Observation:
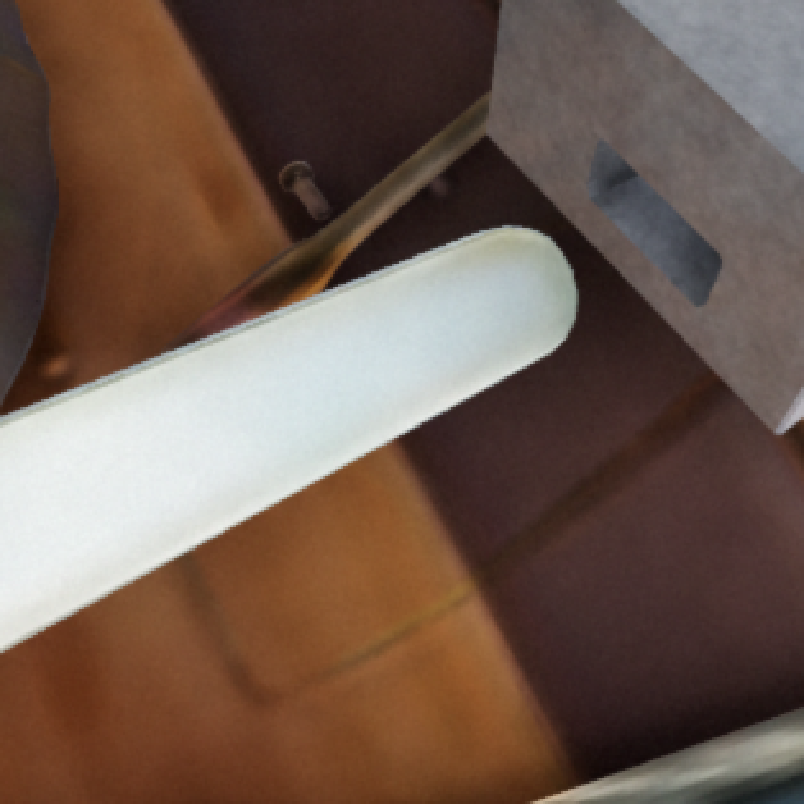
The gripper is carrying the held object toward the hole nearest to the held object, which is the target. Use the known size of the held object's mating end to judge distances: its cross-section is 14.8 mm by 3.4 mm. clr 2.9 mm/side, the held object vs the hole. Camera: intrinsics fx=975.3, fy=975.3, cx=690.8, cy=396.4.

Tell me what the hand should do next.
Roll the held object 38.8 degrees counterclockwise, as seen from its rear end. Then guide it straight in.
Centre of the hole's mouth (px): (650, 224)
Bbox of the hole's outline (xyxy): [584, 134, 724, 313]
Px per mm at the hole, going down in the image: 9.2
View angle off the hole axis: 54.8 degrees
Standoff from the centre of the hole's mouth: 12 mm
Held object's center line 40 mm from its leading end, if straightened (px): (190, 463)
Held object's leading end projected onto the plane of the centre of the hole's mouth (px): (650, 226)
